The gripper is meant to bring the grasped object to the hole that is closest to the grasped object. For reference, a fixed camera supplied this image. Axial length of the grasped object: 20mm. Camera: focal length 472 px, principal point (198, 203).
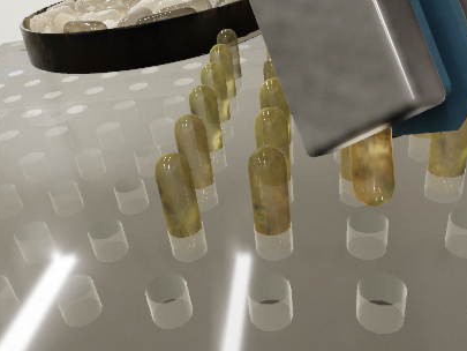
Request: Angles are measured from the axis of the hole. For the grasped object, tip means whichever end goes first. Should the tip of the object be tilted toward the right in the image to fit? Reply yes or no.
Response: no
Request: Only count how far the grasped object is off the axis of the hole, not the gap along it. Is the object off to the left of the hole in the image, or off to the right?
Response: It's off to the right.
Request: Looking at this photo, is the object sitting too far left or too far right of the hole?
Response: It's sitting too far right.
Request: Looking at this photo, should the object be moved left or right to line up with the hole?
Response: It should be moved left.
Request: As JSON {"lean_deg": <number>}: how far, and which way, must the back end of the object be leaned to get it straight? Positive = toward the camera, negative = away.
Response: {"lean_deg": 22}
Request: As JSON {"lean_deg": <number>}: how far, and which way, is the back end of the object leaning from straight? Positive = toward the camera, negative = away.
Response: {"lean_deg": -22}
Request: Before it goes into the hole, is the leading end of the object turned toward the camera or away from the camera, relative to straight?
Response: toward
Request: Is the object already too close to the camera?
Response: Yes
